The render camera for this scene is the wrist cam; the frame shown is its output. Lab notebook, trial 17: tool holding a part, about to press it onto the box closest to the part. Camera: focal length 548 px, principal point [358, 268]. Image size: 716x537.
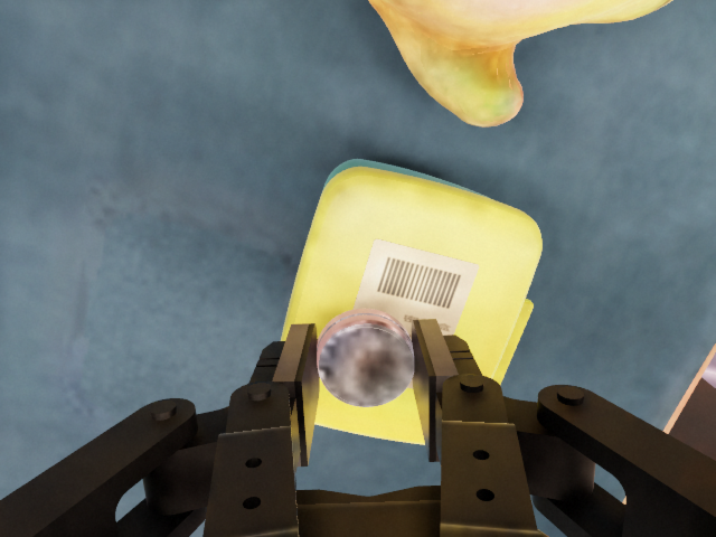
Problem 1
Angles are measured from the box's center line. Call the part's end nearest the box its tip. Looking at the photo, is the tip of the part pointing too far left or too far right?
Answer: It's pointing too far right.
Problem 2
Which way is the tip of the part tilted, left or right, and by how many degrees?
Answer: Right, 4 degrees
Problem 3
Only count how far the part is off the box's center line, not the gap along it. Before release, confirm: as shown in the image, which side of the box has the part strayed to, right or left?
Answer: Left
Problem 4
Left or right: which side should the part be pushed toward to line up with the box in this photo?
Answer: right
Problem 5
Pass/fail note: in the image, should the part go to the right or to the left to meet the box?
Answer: To the right
